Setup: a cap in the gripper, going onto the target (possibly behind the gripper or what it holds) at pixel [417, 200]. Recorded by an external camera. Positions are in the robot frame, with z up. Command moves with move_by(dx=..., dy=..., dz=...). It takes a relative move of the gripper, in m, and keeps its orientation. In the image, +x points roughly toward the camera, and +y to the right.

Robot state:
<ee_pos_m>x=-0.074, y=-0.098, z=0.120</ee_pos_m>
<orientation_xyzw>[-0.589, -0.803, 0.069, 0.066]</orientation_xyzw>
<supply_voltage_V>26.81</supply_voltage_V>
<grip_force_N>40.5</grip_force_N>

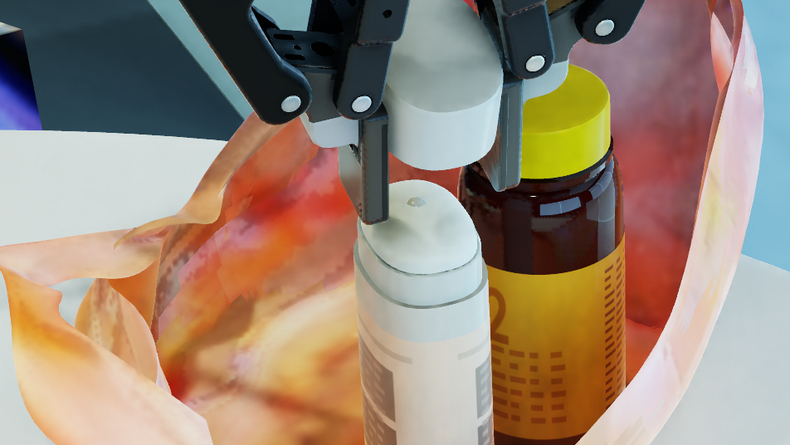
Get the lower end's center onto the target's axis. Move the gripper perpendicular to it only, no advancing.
move_by(dx=-0.003, dy=-0.003, dz=0.000)
